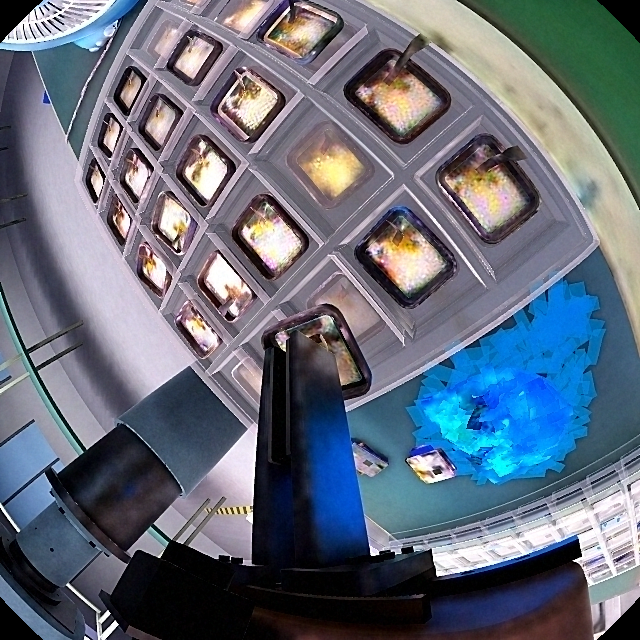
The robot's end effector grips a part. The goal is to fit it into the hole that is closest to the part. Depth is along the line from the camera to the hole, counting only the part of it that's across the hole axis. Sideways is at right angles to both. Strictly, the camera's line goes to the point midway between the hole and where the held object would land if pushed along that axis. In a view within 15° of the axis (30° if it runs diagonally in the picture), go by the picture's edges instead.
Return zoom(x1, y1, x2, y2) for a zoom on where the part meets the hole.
zoom(220, 220, 510, 510)
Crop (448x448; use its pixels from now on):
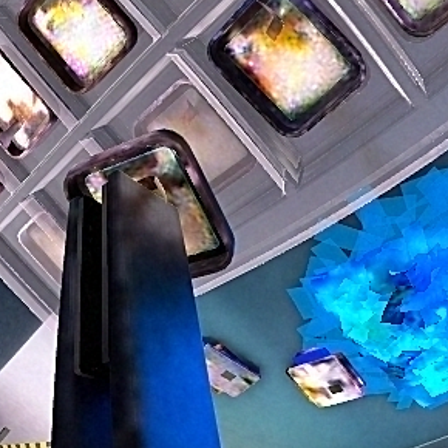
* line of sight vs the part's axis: 35.1°
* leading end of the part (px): (154, 207)

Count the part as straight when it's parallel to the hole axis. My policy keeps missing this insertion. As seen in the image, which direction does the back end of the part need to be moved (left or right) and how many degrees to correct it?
Left, 8.5 degrees
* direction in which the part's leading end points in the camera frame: [0.24, -0.42, 0.87]

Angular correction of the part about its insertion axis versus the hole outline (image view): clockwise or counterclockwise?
counterclockwise

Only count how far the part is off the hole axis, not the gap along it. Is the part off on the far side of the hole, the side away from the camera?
No

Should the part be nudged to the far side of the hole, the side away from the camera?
Yes
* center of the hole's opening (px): (180, 162)
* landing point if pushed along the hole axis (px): (192, 161)
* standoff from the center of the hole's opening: 35.0 mm
